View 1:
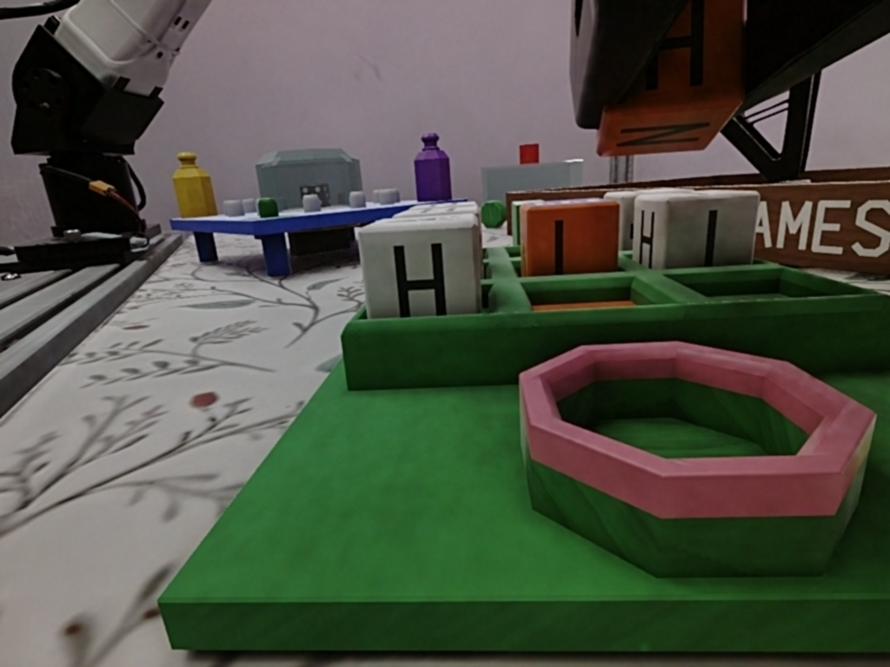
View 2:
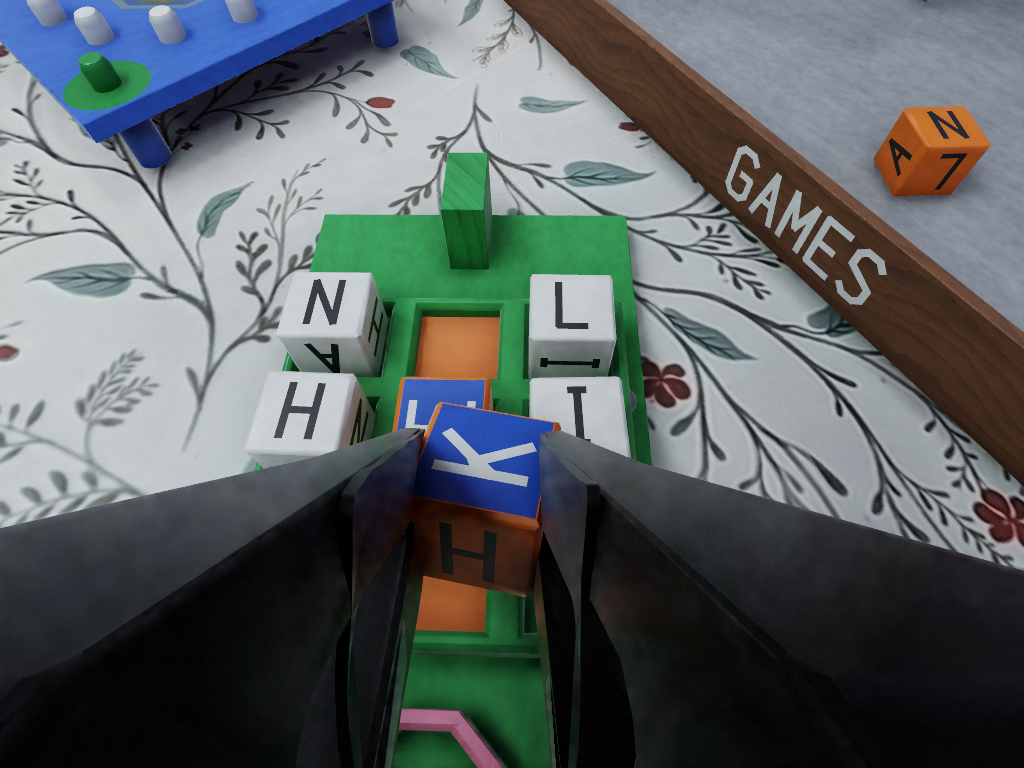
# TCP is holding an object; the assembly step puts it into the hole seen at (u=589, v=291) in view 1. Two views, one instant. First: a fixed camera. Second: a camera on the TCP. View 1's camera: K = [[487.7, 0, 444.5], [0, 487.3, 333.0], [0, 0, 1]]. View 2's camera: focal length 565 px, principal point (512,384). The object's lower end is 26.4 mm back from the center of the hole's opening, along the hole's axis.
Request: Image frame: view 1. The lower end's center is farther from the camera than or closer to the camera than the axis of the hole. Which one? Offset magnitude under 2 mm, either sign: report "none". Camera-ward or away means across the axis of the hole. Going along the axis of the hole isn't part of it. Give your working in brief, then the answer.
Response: View 1: lower end at (660,135), hole at (589,291)
View 2: lower end at (482,533), hole at (434,572)
Let g be the gap along the axis, d the offset away from view 1's camera, and s the offset to the right in view 1
s ≈ 10.9 mm
In view 1 it looks 26.5 mm out along the axis: 0.98 g + 0.22 d - 0.01 s = 26.5
In view 2 it looks 9.9 mm across the axis (right is positive): 0.8 d + 0.6 s = 9.9
Solving: g = 26.2 mm, d = 4.2 mm
=> Farther
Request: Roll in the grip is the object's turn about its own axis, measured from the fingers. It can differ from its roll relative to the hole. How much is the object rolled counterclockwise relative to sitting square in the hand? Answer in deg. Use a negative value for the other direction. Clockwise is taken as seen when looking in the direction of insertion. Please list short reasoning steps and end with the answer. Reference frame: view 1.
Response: Across its lower end, its midline runs from (599,139) to (725,130)
Square in the fingers, that would run from (601,135) to (719,135)
So it's rolled about 12° clockwise
=> -12
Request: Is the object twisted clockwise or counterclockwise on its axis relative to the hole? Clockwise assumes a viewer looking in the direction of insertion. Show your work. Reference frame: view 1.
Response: Across its lower end, its midline runs from (599,139) to (725,130)
Matched to the hole, that would run from (600,136) to (721,134)
So it's rolled about 10° clockwise
=> Clockwise
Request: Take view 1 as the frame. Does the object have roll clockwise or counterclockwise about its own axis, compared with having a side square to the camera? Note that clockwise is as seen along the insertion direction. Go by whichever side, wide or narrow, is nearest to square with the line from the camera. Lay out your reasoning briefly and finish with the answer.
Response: Across its lower end, its midline runs from (599,139) to (725,130)
Square to the camera, that would run from (599,143) to (727,126)
So it's rolled about 10° counterclockwise
=> Counterclockwise
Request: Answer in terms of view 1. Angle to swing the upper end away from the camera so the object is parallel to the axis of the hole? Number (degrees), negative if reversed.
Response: -17
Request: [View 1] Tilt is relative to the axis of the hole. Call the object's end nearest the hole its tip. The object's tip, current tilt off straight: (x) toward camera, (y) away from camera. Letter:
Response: x
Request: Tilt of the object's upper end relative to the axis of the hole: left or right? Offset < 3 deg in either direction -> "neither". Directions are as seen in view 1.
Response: neither
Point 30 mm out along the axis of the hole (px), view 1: (593,117)
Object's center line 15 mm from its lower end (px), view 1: (662,47)
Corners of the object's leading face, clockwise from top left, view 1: (603,115), (747,103), (707,152), (595,159)
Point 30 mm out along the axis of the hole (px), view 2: (409,532)
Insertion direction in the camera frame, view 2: [0.02, 0.51, 0.86]
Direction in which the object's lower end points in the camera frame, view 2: [-0.05, 0.73, 0.68]
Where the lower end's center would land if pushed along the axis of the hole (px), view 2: (491,568)
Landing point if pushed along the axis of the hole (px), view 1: (651,286)
